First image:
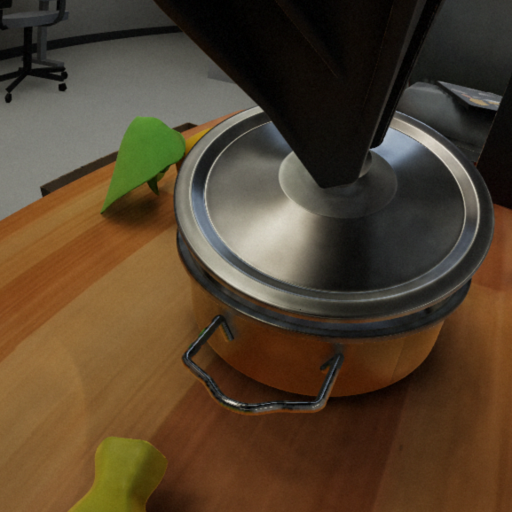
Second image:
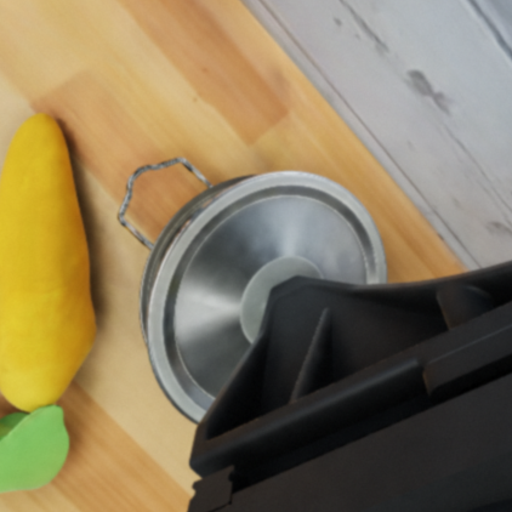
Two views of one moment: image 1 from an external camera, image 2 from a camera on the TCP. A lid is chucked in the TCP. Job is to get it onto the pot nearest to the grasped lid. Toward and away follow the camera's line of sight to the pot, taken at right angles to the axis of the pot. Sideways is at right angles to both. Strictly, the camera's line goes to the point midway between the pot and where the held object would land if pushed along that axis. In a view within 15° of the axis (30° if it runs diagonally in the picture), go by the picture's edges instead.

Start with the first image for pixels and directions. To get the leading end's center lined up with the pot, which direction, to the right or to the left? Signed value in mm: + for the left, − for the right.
+0.2
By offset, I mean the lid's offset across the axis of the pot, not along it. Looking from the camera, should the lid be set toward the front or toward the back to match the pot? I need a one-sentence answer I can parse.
It should be set toward the back.
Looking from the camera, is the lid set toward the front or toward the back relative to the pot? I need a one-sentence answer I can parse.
It is set toward the front.
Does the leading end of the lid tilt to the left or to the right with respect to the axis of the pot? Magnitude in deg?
2 degrees right
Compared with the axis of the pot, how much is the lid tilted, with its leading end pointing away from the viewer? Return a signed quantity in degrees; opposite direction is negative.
+17
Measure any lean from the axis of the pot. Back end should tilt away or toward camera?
away
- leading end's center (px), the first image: (337, 185)
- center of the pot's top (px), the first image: (328, 231)
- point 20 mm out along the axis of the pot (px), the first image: (338, 176)
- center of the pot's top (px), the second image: (266, 293)
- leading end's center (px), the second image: (280, 301)
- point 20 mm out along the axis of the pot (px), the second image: (278, 300)
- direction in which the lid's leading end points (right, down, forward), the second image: [-0.53, -0.07, 0.85]
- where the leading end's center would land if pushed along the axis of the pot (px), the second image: (270, 294)
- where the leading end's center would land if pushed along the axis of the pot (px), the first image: (328, 234)
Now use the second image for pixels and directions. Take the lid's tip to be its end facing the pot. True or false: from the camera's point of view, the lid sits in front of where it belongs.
False
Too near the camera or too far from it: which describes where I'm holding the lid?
Too far from it.
